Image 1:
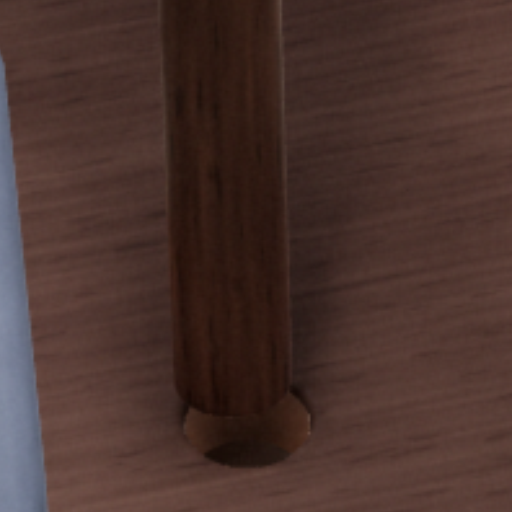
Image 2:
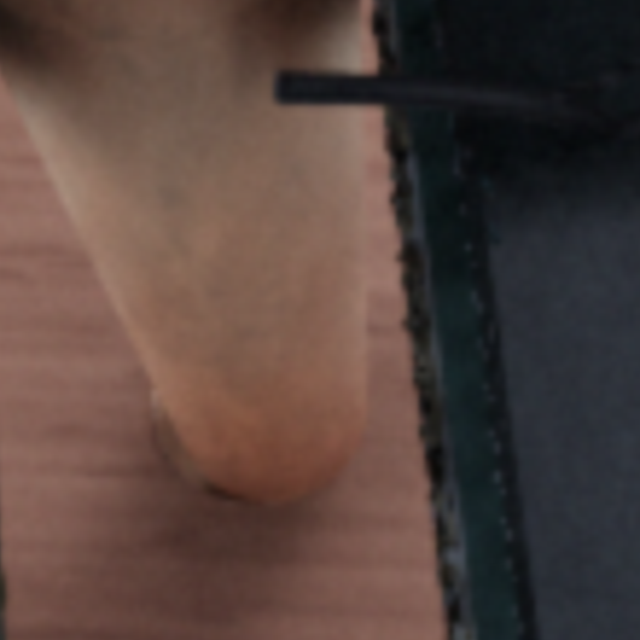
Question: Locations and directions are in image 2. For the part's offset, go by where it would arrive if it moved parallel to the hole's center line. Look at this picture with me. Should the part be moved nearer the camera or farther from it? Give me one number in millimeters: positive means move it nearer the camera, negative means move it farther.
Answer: -1.3 mm
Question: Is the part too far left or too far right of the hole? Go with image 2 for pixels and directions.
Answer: right
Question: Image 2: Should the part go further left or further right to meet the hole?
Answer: left
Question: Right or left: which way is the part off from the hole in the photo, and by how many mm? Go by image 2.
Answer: Right, 1.1 mm
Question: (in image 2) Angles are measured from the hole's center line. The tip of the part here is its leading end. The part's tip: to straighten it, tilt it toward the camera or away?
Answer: Toward, by 10.2°.
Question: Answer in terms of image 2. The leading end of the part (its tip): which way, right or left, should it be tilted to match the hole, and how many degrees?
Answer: Left, 1.6°
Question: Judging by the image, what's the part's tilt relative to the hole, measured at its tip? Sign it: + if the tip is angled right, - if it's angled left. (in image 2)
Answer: 1.6°
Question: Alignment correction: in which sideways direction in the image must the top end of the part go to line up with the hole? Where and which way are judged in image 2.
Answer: Right
